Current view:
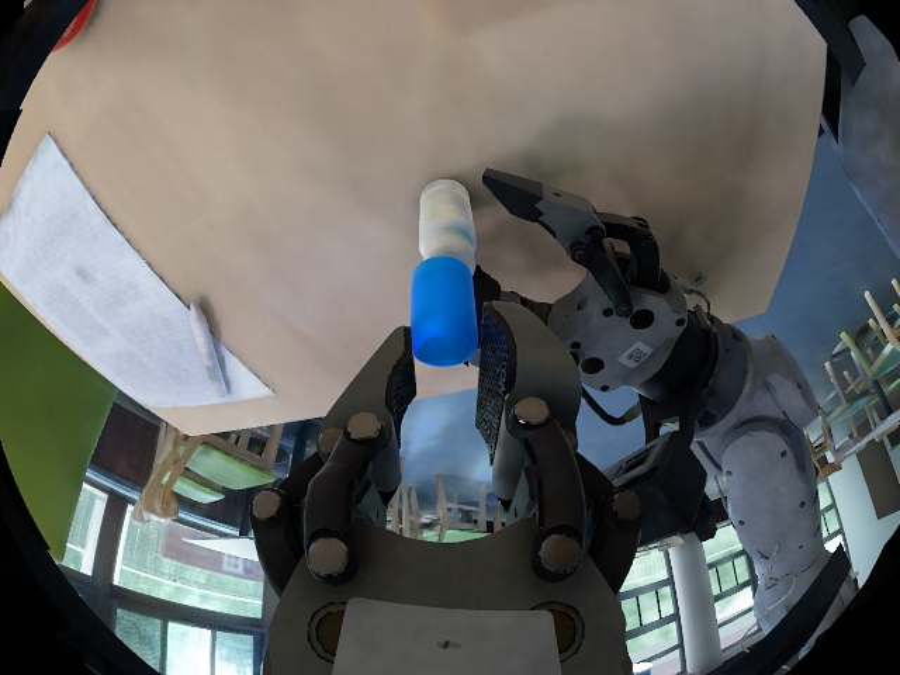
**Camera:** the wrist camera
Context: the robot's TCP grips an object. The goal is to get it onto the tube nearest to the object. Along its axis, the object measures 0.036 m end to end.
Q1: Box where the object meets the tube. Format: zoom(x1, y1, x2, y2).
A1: zoom(340, 210, 520, 390)
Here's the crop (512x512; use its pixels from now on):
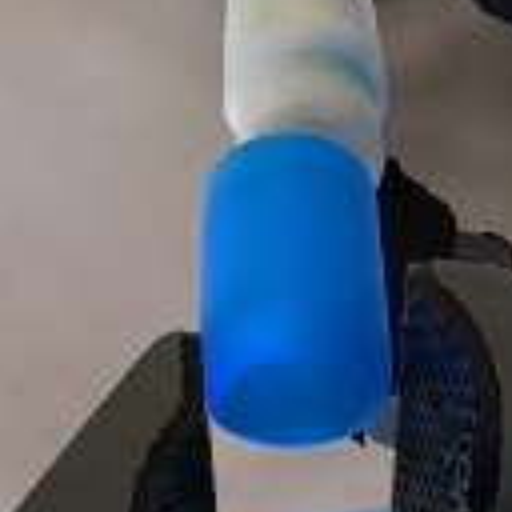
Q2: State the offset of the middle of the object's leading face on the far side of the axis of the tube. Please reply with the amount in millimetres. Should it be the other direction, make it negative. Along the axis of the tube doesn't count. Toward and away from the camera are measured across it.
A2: +0.4
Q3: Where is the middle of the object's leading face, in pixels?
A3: x=288, y=196
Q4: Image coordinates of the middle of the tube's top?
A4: x=311, y=170
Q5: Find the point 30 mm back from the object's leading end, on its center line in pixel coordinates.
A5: x=294, y=364
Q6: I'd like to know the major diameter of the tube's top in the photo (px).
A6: 150 px
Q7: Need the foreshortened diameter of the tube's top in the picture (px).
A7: 114 px
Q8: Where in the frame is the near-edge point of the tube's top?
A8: x=308, y=110
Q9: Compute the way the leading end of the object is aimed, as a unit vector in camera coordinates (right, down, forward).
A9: [-0.04, -0.80, 0.60]
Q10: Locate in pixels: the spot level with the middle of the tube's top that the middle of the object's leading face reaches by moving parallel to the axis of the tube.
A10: x=287, y=173
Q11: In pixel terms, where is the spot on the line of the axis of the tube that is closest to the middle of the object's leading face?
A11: x=312, y=193
